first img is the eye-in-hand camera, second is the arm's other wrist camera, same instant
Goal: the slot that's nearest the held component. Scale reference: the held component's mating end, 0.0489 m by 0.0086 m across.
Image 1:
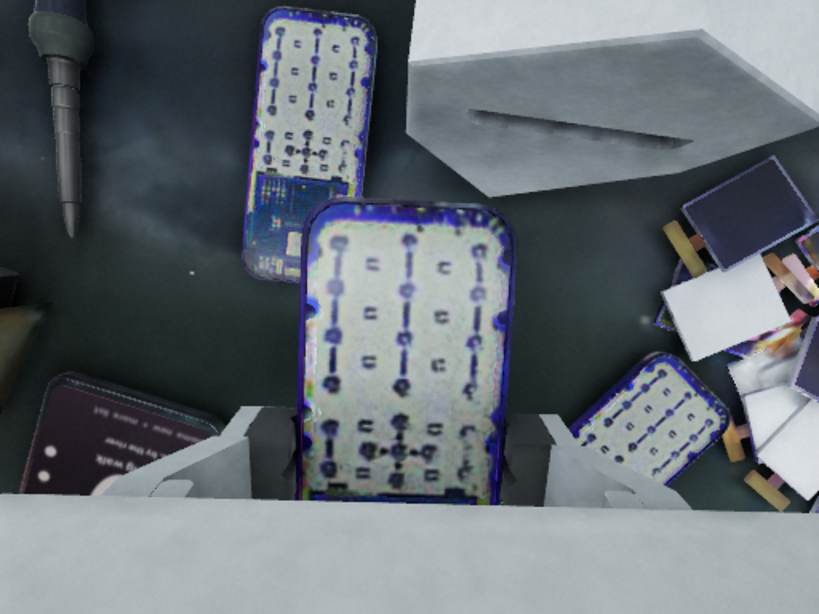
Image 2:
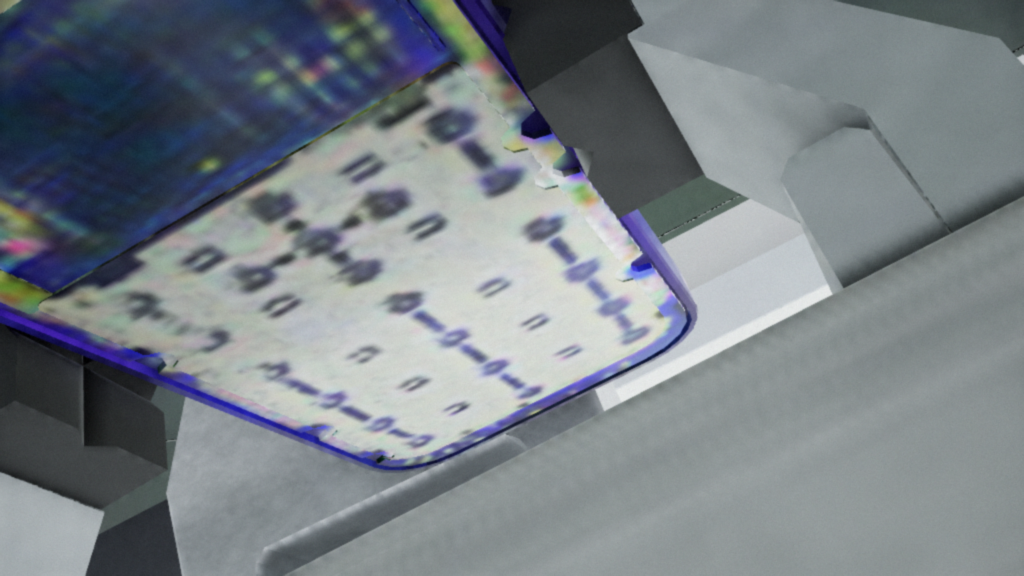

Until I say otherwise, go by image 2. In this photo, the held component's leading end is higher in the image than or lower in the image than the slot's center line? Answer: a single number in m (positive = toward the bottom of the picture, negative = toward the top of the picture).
-0.013

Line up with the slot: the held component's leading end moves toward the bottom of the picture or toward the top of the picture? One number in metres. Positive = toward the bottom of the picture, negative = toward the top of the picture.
0.013

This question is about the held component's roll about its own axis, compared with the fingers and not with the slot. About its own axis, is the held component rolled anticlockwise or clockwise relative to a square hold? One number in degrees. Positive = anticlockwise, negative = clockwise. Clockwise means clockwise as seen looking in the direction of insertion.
-1

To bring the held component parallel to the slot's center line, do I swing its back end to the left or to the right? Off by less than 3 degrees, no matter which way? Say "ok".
right

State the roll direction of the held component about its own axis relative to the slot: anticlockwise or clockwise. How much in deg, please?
clockwise, 1 degree

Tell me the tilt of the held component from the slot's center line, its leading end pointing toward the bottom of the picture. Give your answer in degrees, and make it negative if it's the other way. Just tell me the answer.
0
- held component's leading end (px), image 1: [411, 201]
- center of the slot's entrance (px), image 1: [574, 131]
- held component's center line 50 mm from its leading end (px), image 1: [402, 411]
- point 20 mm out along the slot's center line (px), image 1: [561, 219]
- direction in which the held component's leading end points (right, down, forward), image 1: [0.05, -0.99, -0.12]
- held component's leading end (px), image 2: [545, 386]
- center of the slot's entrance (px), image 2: [390, 519]
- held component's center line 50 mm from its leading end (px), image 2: [352, 243]
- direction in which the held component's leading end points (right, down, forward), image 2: [0.40, 0.36, 0.84]
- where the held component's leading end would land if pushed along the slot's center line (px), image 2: [583, 424]
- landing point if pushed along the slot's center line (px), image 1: [423, 110]

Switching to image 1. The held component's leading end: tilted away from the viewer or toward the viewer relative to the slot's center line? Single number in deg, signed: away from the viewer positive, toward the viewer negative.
-2

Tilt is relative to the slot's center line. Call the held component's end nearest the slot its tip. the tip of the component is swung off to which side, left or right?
left

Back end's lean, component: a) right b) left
a

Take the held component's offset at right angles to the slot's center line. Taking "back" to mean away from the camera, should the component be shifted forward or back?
back

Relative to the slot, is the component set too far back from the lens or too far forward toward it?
Too far forward toward the lens, 5 mm.
